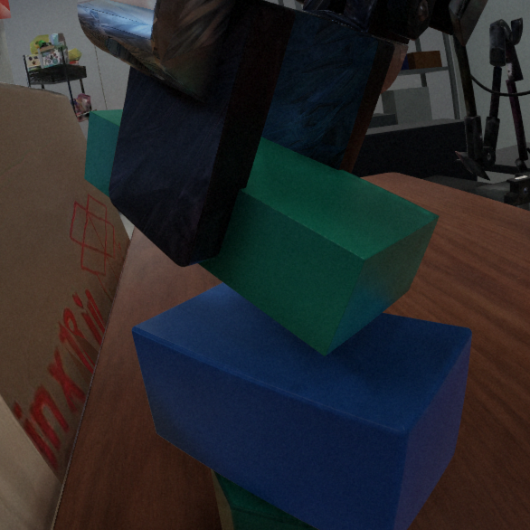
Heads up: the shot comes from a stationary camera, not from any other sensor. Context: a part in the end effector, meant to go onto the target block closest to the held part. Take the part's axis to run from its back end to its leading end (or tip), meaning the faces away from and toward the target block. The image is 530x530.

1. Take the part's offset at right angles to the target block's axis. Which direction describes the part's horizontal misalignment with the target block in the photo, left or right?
Left

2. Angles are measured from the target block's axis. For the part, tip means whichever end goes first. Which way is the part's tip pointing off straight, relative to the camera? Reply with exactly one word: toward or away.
away

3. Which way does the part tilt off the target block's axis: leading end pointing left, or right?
Left

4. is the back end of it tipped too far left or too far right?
right

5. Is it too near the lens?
No

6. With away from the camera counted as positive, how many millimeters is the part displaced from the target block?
7.5 mm
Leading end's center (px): [234, 230]
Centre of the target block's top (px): [288, 332]
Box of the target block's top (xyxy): [127, 277, 475, 435]
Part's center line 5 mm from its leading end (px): [239, 205]
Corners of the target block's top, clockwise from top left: [127, 326], [226, 277], [475, 326], [406, 435]
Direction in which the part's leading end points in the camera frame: [-0.14, 0.89, 0.43]
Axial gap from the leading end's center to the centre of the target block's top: 17.9 mm
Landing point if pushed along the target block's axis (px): [246, 318]
